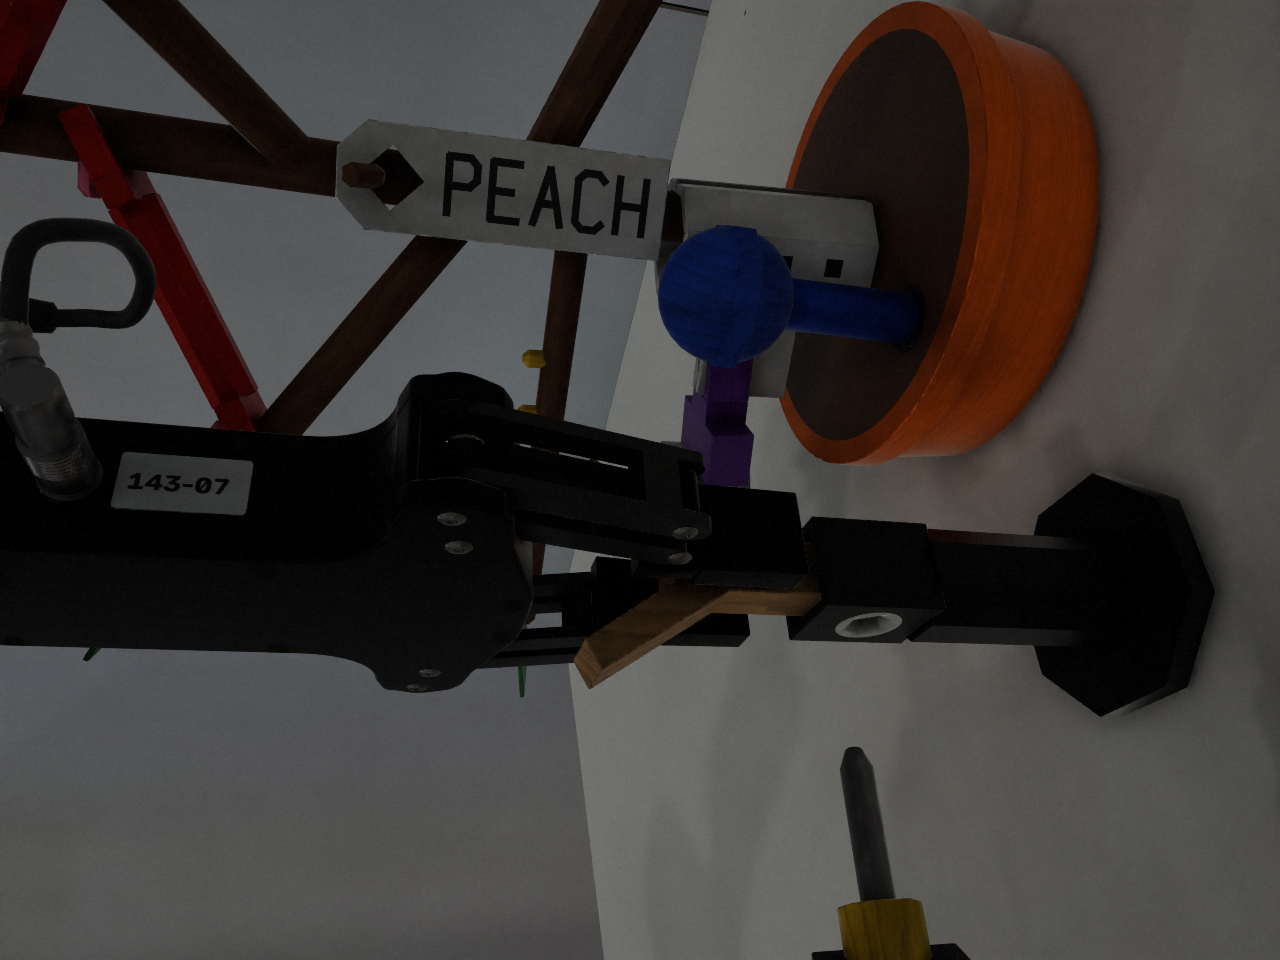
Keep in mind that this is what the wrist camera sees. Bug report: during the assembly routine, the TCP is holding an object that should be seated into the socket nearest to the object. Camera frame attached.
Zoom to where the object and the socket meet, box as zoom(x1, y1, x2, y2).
zoom(490, 490, 950, 950)
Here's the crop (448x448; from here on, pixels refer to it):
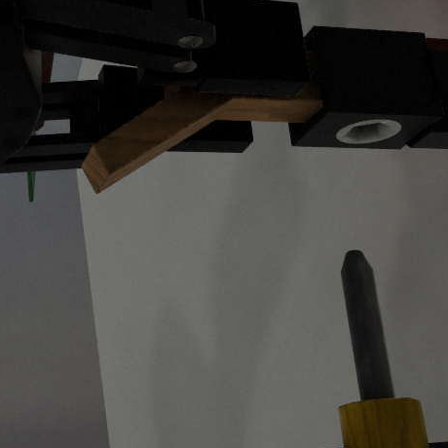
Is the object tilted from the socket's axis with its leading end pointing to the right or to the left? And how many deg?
right, 1°
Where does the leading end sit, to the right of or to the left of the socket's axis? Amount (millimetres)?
left, 7.5 mm
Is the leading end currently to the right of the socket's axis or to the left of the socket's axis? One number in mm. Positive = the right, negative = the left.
-7.5
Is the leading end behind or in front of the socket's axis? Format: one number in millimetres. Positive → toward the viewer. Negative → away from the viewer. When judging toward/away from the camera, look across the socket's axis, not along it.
4.7
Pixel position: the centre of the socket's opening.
[368, 131]
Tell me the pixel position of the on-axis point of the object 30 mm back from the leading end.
[380, 413]
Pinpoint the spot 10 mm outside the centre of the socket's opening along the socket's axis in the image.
[377, 176]
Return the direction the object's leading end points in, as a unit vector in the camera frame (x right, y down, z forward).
[-0.06, -0.86, 0.50]
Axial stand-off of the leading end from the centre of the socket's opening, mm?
26.0 mm
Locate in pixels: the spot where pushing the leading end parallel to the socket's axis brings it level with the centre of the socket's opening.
[332, 129]
